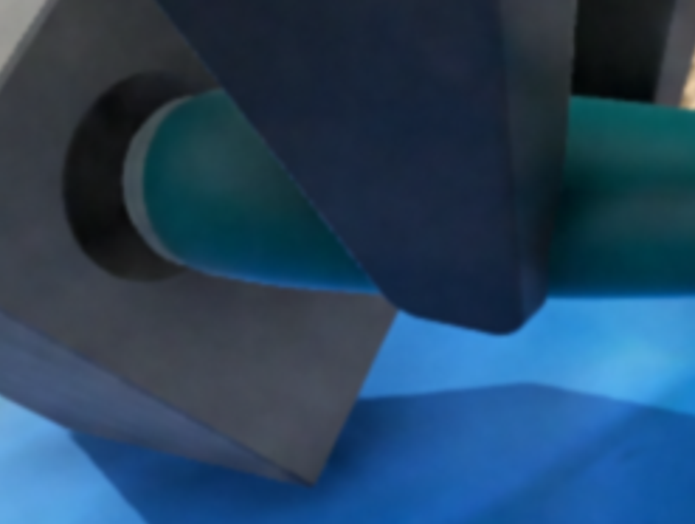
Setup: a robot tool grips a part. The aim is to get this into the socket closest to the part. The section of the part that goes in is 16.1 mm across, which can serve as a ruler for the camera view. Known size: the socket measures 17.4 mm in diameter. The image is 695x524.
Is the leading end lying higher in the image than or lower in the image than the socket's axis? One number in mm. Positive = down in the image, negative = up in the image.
0.1

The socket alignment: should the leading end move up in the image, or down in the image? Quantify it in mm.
Up, 0.1 mm

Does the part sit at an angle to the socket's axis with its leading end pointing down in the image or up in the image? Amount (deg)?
Down, 6 deg

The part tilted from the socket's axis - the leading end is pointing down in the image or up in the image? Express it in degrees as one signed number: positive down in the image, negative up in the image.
6

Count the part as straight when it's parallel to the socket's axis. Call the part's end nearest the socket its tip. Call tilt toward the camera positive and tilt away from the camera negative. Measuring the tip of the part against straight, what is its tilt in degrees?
+4°
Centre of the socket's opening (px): [158, 176]
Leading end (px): [173, 180]
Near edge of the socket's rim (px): [64, 161]
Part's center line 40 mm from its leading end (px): [620, 200]
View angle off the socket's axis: 43 deg
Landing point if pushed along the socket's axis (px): [156, 177]
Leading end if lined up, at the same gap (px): [174, 179]
